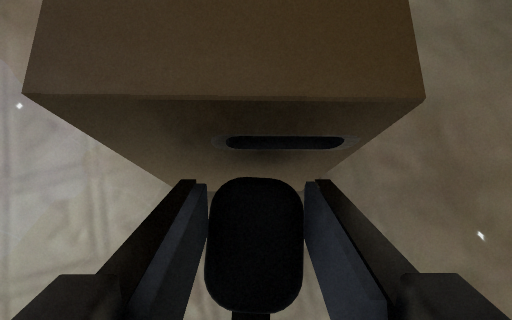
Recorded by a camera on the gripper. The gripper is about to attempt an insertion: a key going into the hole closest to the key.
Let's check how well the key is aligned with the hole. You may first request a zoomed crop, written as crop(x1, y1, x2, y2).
crop(110, 60, 370, 320)
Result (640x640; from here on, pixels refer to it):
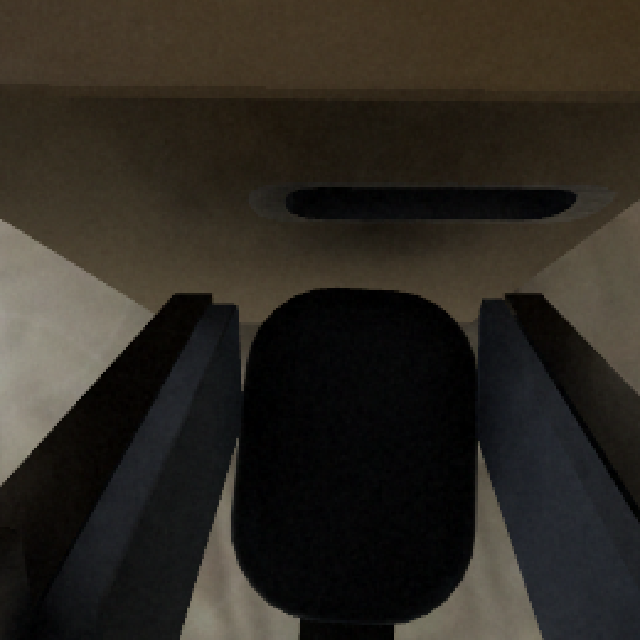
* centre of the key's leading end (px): (366, 290)
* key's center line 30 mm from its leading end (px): (350, 559)
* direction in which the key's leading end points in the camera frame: [0.06, -0.97, 0.24]
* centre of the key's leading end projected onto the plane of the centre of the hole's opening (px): (366, 251)
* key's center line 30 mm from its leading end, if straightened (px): (369, 561)

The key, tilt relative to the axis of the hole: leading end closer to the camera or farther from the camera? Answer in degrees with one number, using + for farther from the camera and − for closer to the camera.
-1

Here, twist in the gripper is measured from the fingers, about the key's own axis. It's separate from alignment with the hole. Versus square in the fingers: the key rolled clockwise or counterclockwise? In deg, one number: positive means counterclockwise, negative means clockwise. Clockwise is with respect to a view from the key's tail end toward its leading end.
1

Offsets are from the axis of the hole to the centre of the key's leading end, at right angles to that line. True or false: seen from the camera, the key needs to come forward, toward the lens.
True

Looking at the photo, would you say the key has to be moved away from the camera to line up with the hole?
No

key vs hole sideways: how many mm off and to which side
7 mm, left

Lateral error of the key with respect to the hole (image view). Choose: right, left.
Left

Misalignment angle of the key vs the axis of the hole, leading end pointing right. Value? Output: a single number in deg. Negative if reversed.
4

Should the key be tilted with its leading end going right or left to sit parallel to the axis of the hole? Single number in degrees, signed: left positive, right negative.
4
